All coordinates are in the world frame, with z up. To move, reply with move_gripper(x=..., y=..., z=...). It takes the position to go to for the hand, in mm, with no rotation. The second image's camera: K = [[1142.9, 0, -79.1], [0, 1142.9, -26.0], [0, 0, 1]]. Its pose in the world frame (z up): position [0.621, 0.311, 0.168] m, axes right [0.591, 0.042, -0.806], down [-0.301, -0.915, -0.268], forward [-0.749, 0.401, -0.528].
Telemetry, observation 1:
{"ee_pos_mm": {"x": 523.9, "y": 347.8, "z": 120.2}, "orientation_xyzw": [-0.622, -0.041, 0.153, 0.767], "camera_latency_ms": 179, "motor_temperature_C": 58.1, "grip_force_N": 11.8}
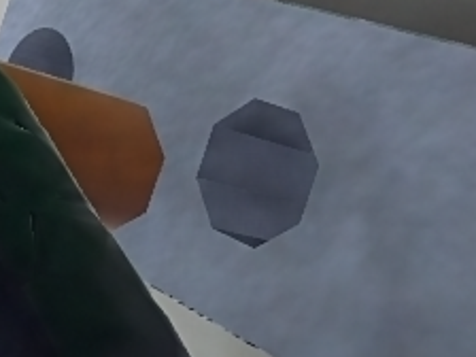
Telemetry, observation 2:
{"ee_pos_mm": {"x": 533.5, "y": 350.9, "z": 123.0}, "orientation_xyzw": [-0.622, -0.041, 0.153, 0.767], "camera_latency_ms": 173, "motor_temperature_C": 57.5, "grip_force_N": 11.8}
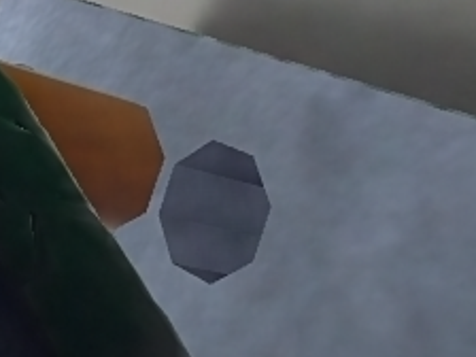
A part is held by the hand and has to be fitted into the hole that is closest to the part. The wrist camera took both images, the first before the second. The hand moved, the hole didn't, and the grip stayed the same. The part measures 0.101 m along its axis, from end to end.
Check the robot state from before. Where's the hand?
{"x": 533.5, "y": 350.9, "z": 123.0}
